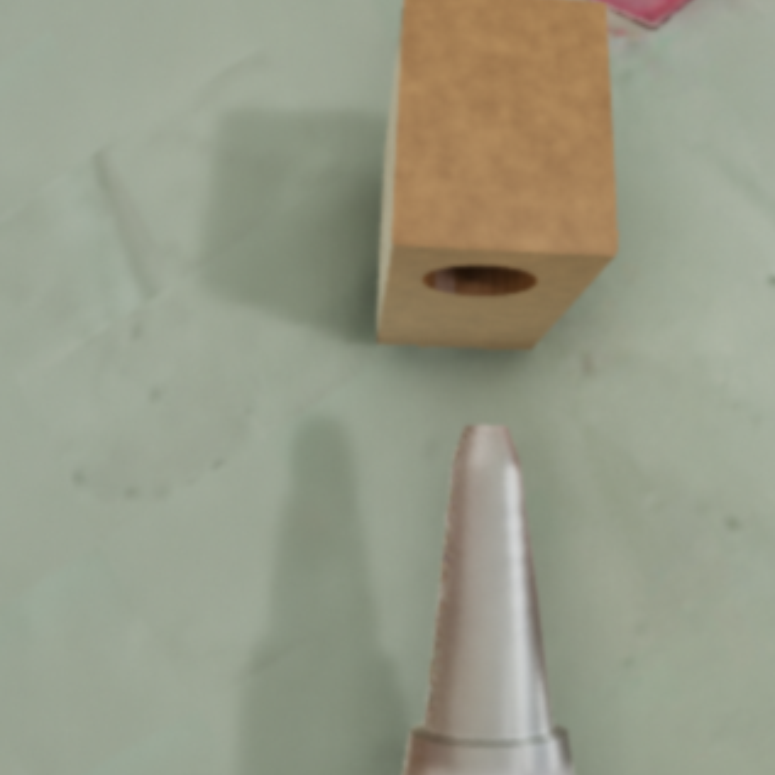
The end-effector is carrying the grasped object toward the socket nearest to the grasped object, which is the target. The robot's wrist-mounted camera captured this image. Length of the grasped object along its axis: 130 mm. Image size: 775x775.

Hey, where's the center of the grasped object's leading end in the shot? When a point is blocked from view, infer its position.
(485, 426)

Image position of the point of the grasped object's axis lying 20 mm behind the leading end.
(485, 600)

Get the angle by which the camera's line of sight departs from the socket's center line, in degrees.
74

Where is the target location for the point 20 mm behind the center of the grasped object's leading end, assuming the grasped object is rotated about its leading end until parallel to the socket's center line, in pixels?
(486, 600)

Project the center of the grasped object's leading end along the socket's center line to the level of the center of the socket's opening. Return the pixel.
(486, 288)

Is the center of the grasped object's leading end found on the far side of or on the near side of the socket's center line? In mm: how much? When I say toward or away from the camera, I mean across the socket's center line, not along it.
3 mm to the far side

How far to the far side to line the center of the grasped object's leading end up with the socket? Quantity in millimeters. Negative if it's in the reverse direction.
-3

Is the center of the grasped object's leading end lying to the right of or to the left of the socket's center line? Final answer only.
right
